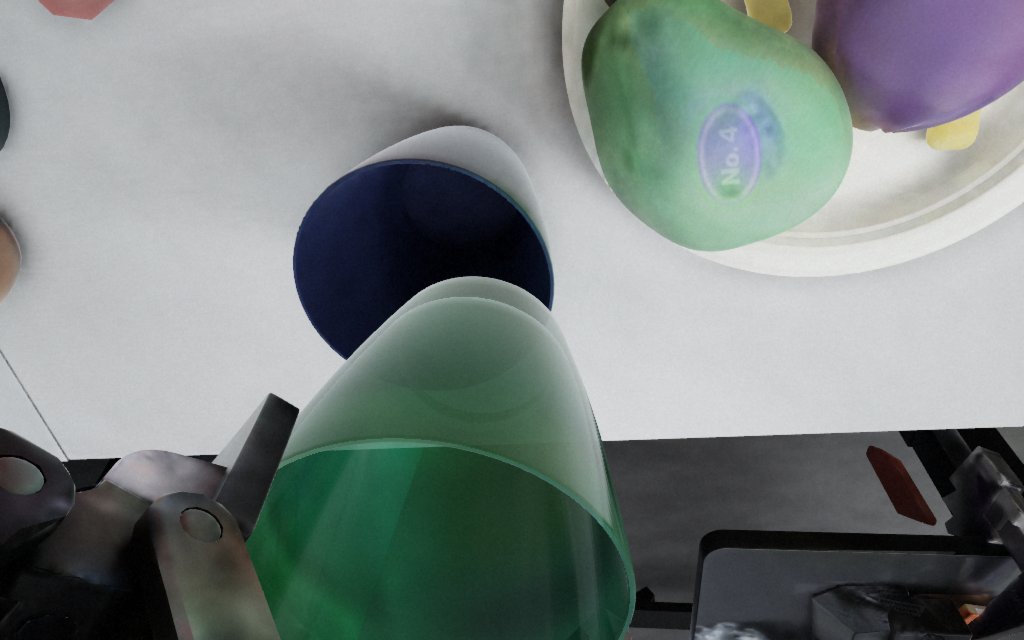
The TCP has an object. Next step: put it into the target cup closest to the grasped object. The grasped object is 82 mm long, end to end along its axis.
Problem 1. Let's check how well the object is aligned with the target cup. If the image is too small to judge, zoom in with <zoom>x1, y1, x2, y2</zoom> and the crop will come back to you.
<zoom>150, 10, 780, 640</zoom>
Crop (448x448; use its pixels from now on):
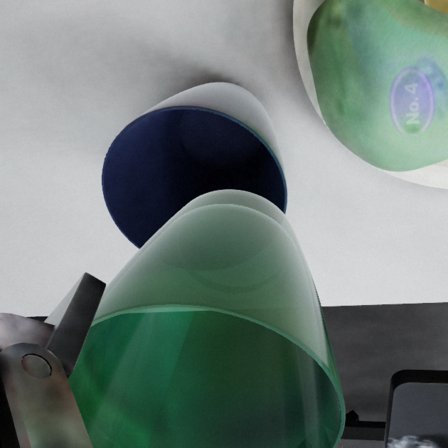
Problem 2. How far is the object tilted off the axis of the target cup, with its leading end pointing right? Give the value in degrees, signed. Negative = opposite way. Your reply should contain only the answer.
-1
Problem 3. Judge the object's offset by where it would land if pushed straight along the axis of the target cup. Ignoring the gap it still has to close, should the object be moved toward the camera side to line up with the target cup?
Yes
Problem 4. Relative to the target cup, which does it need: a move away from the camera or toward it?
toward
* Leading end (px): (233, 243)
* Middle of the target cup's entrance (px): (194, 196)
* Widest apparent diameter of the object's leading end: 125 px
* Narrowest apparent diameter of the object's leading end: 102 px
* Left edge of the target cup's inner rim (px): (106, 167)
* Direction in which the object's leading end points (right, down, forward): [0.07, -0.53, 0.85]
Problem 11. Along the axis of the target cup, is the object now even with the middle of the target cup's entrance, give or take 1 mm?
No
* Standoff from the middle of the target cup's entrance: 14.1 mm
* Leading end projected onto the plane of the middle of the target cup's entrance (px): (237, 224)
